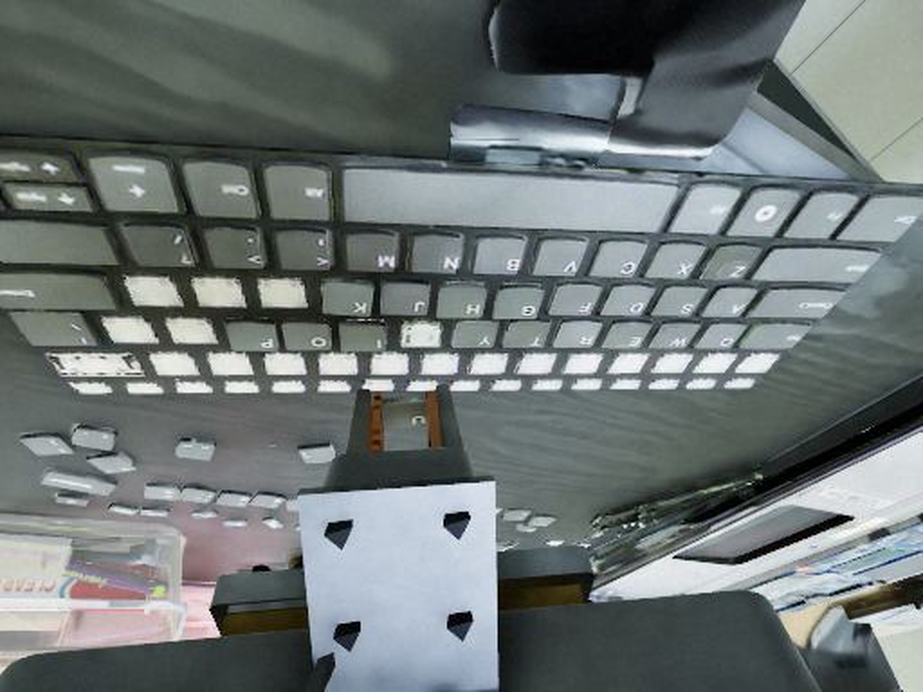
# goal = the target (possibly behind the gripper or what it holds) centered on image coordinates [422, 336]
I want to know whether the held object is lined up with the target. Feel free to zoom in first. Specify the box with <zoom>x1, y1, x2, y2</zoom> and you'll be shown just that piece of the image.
<zoom>290, 260, 480, 450</zoom>
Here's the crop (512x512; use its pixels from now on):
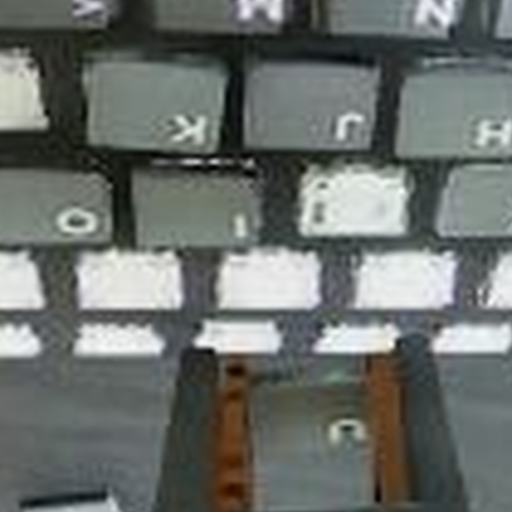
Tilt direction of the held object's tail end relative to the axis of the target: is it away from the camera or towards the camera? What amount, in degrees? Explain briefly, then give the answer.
If it were straight, the held object would be seen about 59° from end-on
It's seen about 59° from end-on
Its tail end leans 59 - 59 = 0°
Answer: 0°
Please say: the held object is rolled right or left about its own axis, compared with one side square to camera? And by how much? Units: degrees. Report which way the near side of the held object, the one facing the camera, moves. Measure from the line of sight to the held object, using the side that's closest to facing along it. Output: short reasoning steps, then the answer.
Across its leading end, its midline runs from (241, 407) to (376, 400)
Square to the camera, that would run from (241, 407) to (376, 400)
So it's rolled about 0°
Answer: 0°
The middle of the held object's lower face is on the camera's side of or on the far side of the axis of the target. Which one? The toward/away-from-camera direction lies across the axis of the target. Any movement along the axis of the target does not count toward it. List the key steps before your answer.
Leading end at (309, 403), target at (356, 206)
Gap along the axis ≈ 32.4 mm
Pushed straight on, it lands at (301, 184)
Its miss has a component of 24.2 px towards the camera
Scale that way ≈ 4.85 px/mm
Offset = 24.2 / 4.85 = 5.0 mm
Answer: camera's side
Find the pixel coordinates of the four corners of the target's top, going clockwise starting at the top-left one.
(305, 173), (414, 174), (405, 237), (301, 237)
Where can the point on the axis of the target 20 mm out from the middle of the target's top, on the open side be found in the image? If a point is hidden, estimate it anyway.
(364, 334)
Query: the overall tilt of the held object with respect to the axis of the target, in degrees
0°
